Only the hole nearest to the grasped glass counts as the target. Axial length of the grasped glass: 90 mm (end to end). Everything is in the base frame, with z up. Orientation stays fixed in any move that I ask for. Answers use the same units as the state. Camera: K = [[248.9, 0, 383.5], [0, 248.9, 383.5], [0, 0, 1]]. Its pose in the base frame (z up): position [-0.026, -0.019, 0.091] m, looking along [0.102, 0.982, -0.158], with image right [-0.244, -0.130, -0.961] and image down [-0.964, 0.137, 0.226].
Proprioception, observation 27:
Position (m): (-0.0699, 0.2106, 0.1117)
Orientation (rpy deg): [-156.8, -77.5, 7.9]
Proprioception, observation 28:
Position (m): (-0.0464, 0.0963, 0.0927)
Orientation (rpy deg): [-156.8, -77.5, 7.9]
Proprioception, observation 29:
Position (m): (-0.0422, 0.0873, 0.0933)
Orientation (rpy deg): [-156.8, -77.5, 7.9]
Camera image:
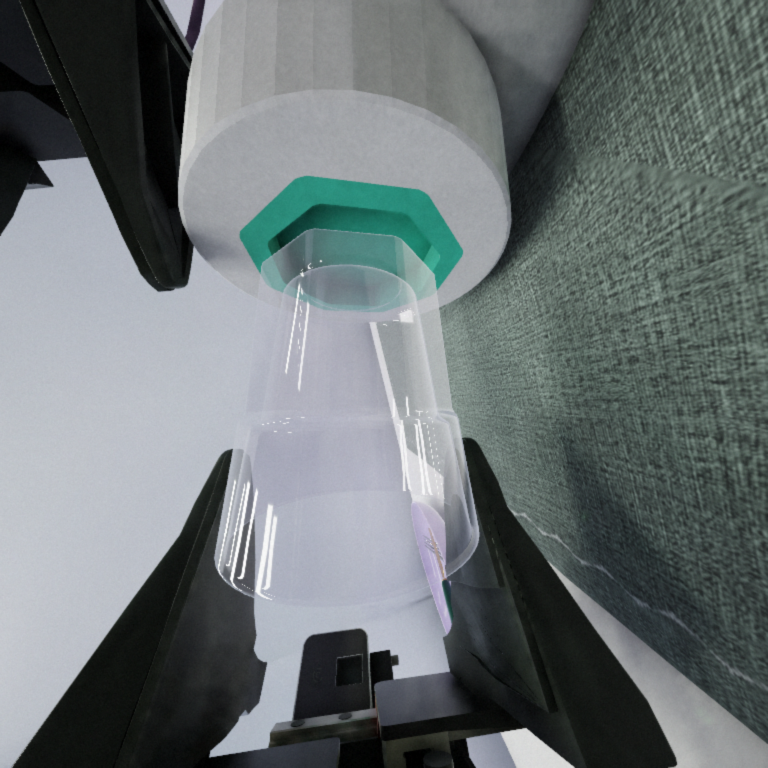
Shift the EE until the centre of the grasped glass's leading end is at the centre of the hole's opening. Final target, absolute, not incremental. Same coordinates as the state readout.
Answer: (-0.0307, 0.0953, 0.0883)
